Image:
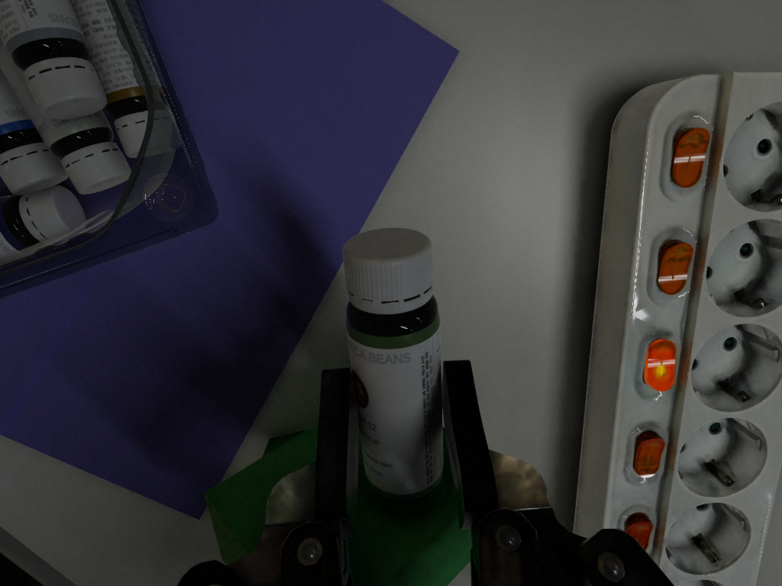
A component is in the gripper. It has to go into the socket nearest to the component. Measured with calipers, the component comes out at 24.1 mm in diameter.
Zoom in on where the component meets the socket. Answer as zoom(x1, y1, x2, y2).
zoom(170, 226, 530, 586)
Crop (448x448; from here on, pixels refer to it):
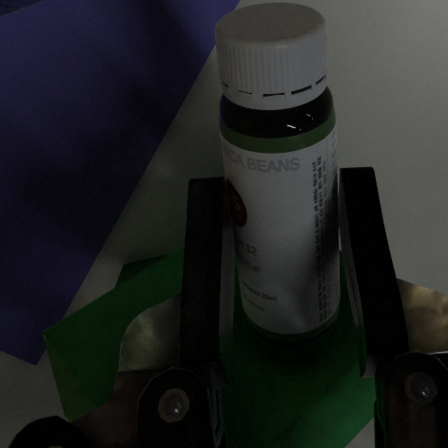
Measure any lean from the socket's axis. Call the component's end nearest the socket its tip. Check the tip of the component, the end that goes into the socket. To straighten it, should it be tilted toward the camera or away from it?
Away from it
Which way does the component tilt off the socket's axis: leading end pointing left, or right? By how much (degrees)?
Right, 5 degrees
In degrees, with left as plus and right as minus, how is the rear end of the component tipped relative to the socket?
+5°
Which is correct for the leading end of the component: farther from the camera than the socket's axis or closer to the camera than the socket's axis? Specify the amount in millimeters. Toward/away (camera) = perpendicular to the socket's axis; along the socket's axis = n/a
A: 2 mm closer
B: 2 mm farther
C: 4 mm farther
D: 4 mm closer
A
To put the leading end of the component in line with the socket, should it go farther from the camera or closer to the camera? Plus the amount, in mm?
Farther, 2 mm
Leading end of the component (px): [292, 312]
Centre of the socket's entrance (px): [292, 319]
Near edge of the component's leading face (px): [290, 352]
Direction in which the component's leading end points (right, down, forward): [0.07, 0.88, 0.47]
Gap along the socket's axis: 5 mm
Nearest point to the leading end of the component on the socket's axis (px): [293, 307]
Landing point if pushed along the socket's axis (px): [291, 325]
